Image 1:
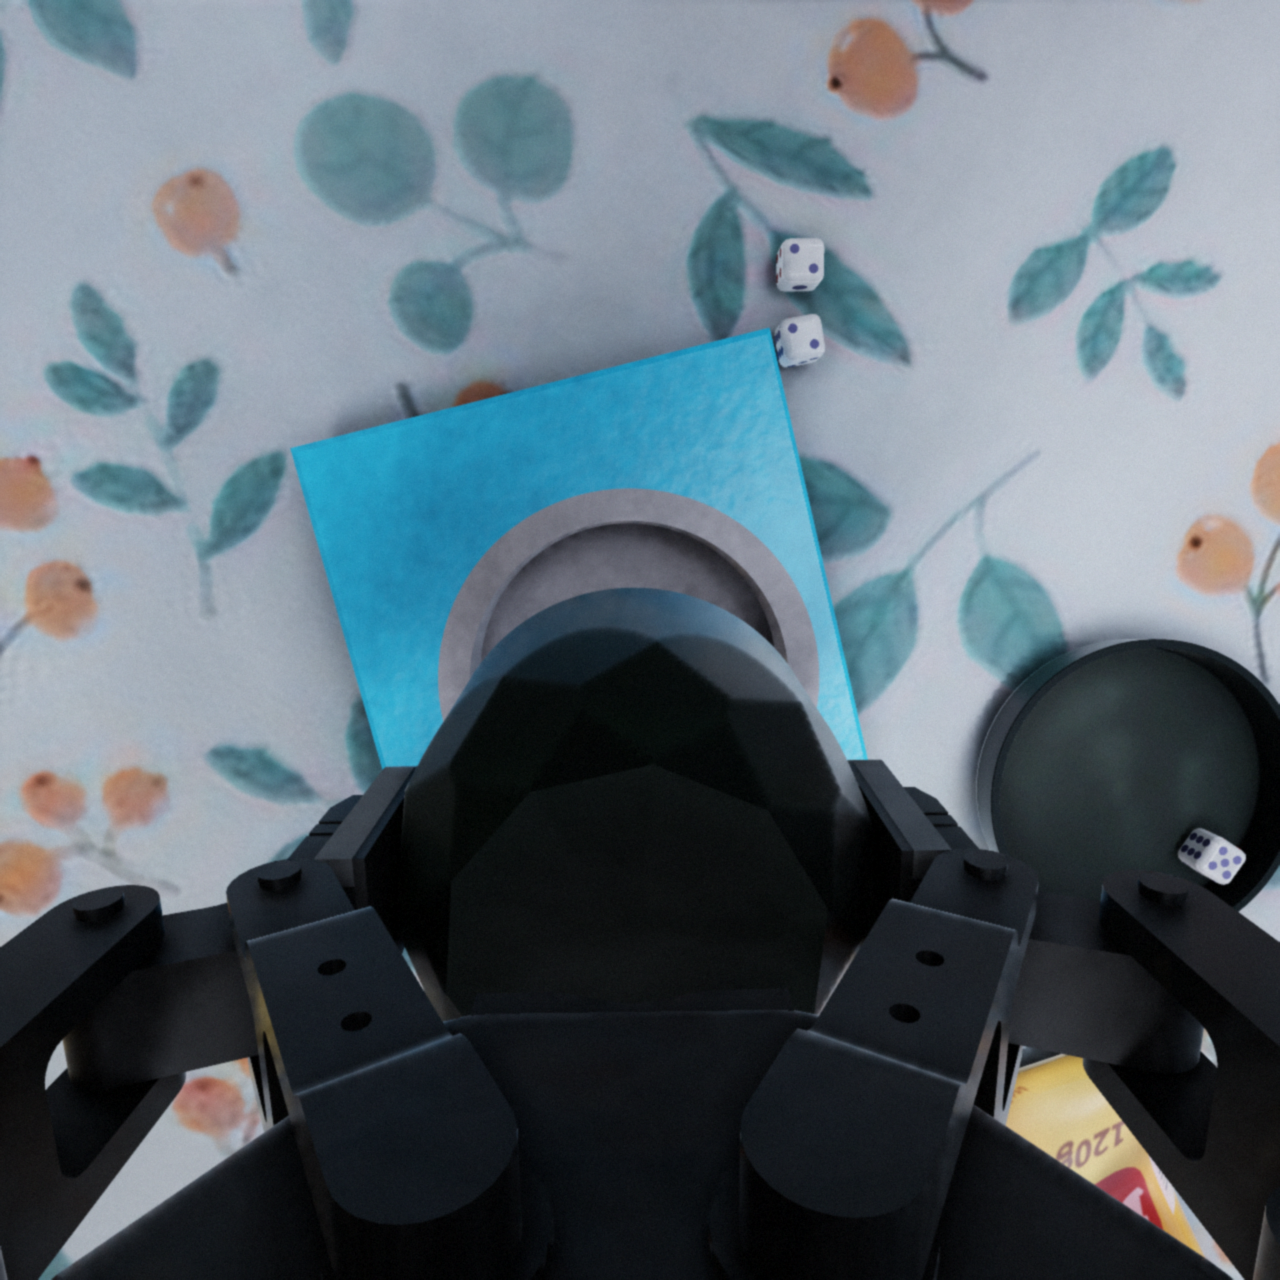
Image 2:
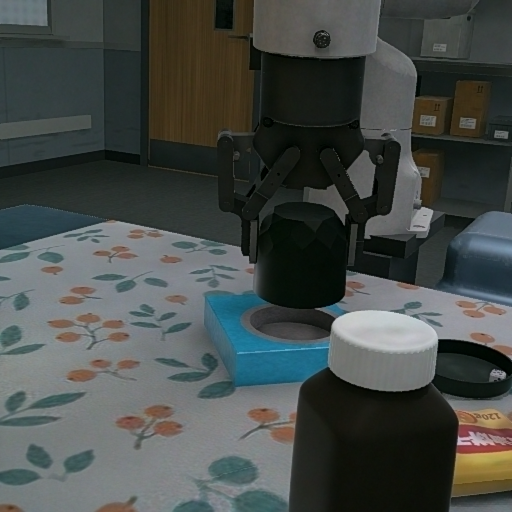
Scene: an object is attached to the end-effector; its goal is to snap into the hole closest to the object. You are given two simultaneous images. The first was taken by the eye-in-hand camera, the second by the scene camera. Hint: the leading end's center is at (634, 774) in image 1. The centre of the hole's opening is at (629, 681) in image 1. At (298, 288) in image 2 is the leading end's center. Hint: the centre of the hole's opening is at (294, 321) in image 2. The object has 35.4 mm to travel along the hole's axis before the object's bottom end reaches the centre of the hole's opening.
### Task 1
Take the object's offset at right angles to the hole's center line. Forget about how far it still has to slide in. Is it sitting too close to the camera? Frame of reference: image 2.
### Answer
Yes

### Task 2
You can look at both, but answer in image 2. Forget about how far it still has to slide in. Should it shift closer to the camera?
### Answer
No

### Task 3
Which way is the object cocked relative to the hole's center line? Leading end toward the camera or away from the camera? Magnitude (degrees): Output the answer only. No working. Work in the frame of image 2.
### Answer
5° away

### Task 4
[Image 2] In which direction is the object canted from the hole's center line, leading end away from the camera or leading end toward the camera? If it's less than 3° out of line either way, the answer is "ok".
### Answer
away

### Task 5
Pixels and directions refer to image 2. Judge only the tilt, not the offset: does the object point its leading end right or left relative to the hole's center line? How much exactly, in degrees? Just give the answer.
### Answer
0°
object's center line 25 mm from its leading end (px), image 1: (634, 822)
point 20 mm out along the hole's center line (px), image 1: (630, 694)
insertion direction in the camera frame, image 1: [-0.02, -0.10, 0.99]
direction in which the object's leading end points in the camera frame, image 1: [-0.01, -0.18, 0.98]
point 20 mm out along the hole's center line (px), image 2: (296, 300)
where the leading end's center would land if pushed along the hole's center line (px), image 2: (296, 328)
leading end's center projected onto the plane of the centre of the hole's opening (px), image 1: (631, 737)

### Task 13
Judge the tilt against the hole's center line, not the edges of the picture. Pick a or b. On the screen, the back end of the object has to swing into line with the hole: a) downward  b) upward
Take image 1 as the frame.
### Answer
b

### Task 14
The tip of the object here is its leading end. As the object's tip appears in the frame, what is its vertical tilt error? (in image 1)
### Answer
Tip tilted up
